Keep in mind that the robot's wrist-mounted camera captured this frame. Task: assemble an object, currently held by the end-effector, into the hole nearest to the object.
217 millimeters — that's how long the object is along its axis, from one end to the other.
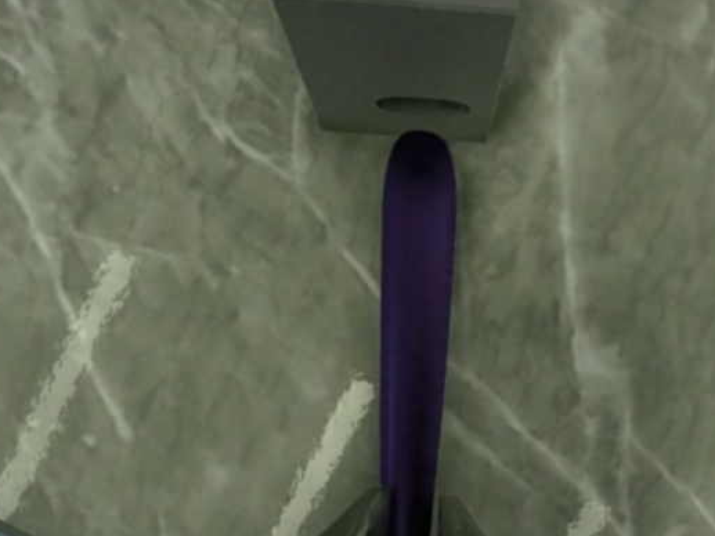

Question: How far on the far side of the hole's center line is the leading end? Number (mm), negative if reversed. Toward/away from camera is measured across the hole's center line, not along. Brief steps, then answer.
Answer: Leading end at (421, 132), hole at (423, 106)
Gap along the axis ≈ 7.5 mm
Pushed straight in, it lands at (423, 98)
Its miss has a component of 8.5 px to the near side
Scale that way ≈ 1.89 px/mm
Offset = 8.5 / 1.89 = 4.5 mm
Answer: -4.5
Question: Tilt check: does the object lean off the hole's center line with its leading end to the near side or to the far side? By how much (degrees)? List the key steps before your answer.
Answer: If it were straight, the object would be seen about 69° from end-on
It's seen about 61° from end-on
Its tail end leans 69 - 61 = 8° to the near side, so its leading end points to the far side
Answer: 8° to the far side
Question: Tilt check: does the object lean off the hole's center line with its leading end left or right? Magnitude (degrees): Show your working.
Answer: Leading end at (421, 132)
50 mm back along its center line: (412, 346)
If it were straight, that would be at (409, 350)
The difference has a component of 2.0 px right
At about 4.26 px/mm, that's 2.0 / 4.26 = 0.5 mm
Its tail end leans asin(0.5 / 50) = 1° that way, so its leading end points left
Answer: 1° left
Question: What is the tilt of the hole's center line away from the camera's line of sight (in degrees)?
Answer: 67
